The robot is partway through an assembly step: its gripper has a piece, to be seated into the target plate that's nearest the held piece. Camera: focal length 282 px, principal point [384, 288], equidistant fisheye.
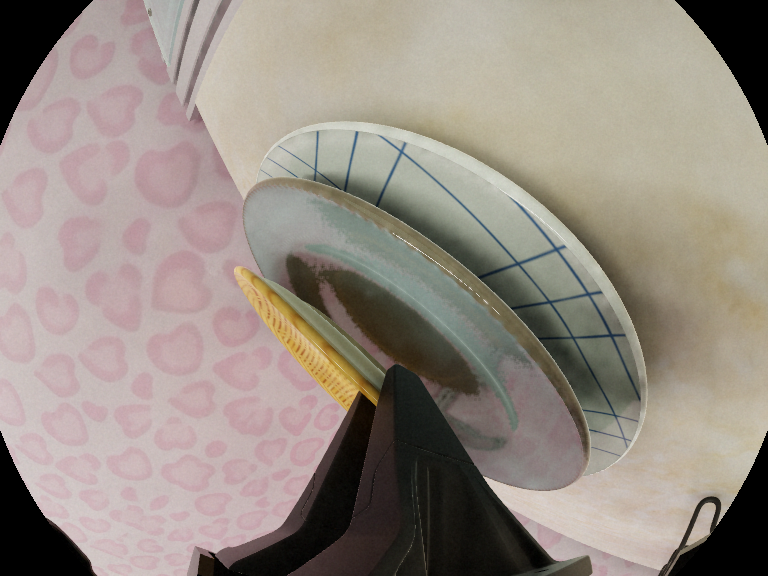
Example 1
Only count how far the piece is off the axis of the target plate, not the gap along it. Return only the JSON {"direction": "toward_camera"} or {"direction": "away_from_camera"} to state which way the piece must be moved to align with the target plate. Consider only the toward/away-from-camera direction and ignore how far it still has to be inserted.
{"direction": "toward_camera"}
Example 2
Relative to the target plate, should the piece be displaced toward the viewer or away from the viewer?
Toward the viewer
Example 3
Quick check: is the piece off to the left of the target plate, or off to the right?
It's off to the left.
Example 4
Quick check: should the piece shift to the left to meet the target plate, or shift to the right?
It should shift to the right.
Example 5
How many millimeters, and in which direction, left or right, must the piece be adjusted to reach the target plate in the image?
12.3 mm, right
